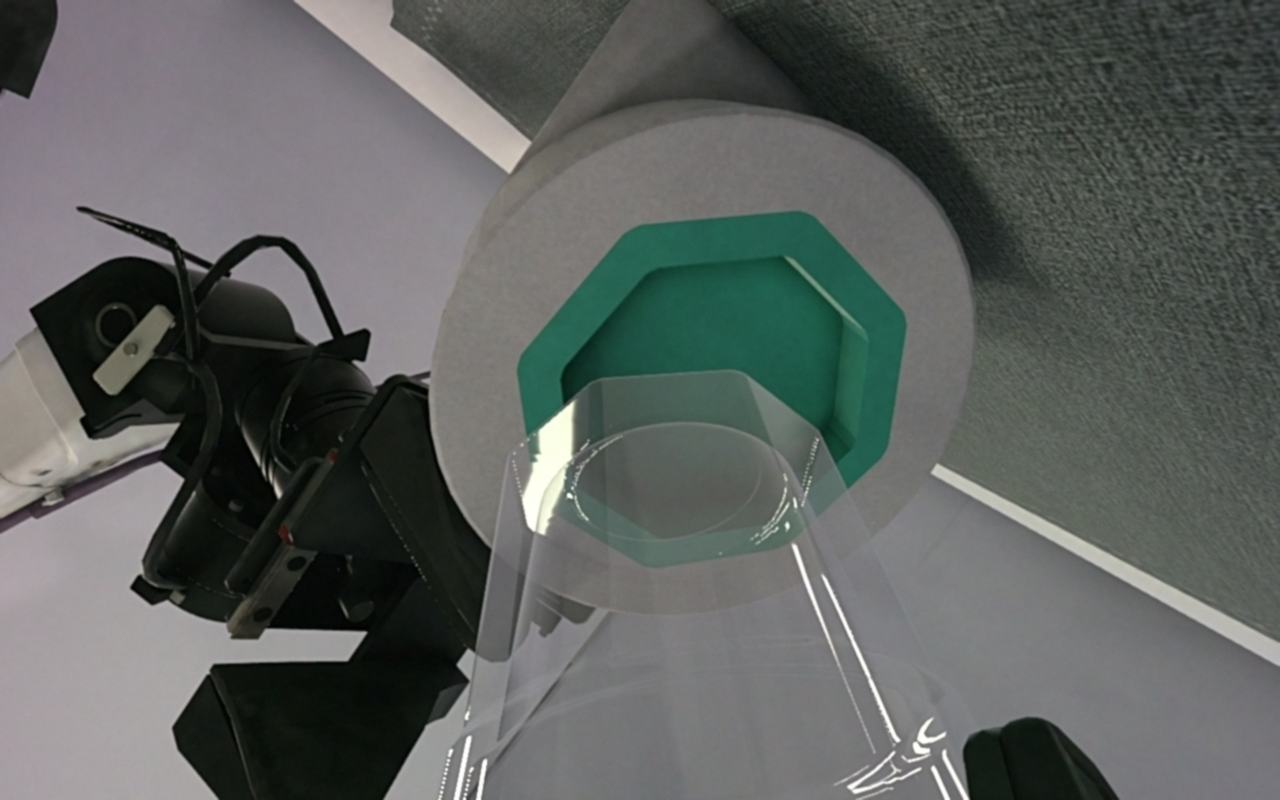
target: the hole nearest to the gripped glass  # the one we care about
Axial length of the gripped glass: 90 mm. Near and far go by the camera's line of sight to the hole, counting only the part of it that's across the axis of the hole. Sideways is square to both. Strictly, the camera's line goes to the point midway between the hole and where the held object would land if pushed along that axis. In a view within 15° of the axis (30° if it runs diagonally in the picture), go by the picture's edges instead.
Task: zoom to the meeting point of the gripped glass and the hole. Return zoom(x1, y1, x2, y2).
zoom(330, 50, 1080, 800)
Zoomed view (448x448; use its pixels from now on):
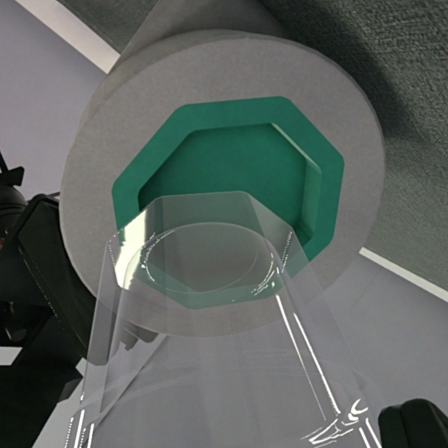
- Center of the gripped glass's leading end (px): (199, 258)
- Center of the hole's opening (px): (232, 216)
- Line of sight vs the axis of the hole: 33°
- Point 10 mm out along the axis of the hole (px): (240, 229)
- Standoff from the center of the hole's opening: 11.8 mm
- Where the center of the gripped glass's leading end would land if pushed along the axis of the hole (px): (193, 240)
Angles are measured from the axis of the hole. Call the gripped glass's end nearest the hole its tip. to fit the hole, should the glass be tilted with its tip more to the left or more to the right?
left
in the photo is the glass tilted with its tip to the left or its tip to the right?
right
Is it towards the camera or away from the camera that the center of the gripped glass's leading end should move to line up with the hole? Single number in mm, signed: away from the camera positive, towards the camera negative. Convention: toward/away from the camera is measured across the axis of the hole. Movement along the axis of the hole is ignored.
-2.6
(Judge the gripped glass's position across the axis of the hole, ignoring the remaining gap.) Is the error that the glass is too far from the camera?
Yes
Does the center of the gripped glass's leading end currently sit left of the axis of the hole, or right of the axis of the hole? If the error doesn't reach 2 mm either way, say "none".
Left
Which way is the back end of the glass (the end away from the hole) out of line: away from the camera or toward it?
Away from the camera
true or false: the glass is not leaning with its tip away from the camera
true
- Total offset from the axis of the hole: 17.4 mm
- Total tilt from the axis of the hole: 17°
